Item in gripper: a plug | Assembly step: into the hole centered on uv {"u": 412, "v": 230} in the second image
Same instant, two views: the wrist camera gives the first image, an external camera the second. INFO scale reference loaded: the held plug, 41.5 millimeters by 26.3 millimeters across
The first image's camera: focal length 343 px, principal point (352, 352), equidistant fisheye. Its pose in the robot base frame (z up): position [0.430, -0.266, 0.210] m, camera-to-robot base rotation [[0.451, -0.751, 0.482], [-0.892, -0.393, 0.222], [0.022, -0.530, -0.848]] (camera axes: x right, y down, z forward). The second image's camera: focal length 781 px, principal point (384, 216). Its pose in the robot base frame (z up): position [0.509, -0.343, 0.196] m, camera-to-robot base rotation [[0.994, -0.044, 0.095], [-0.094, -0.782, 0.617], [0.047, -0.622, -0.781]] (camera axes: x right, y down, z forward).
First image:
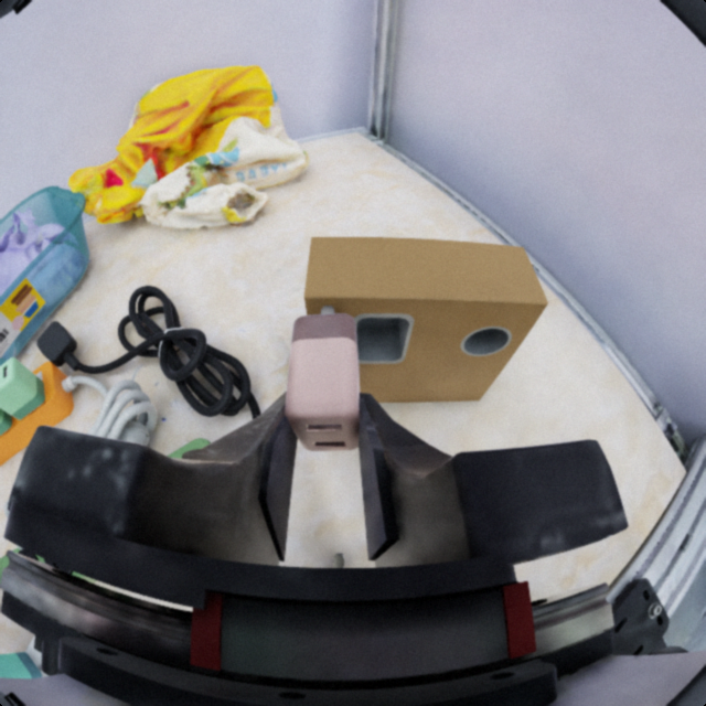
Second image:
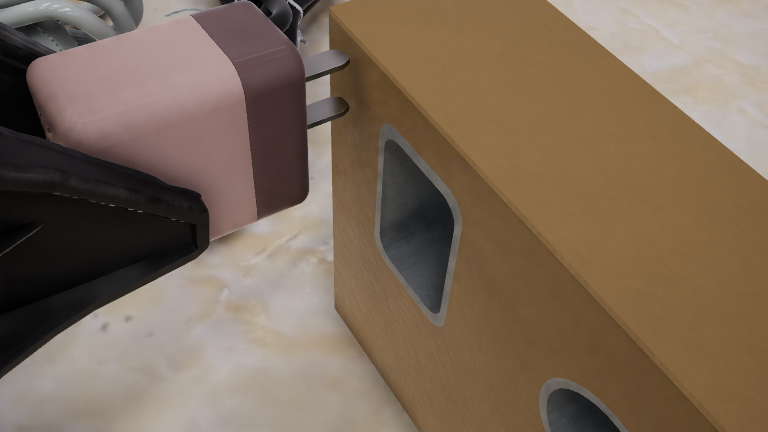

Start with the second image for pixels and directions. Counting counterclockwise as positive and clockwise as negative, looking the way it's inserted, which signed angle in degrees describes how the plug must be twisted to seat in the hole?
-4°
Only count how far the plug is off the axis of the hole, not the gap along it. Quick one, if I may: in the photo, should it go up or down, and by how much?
Down, 37.0 mm
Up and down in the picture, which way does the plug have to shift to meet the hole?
Down
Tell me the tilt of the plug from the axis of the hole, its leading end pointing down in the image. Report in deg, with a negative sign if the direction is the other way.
1
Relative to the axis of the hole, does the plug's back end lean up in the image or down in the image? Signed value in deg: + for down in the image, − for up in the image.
-1
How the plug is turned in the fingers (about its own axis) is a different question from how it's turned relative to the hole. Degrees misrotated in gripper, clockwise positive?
-5°
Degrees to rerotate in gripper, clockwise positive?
+5°
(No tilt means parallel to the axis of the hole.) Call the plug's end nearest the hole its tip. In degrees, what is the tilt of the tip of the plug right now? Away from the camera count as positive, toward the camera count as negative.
+3°
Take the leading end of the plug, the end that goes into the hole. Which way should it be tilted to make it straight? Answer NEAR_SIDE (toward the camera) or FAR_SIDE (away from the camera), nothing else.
NEAR_SIDE
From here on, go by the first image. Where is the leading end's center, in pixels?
(329, 315)
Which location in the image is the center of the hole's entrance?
(381, 341)
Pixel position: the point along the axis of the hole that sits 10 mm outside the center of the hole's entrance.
(381, 356)
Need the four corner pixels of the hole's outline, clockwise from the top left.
(357, 317), (410, 318), (400, 360), (356, 360)
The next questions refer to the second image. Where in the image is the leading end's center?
(345, 80)
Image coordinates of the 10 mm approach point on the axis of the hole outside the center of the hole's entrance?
(376, 248)
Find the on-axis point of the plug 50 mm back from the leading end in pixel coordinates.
(127, 157)
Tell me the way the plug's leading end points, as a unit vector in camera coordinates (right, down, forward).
[0.83, -0.37, 0.41]
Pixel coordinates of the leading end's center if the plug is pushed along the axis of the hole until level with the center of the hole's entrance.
(353, 77)
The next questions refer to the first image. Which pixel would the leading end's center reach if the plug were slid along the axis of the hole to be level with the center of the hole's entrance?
(329, 312)
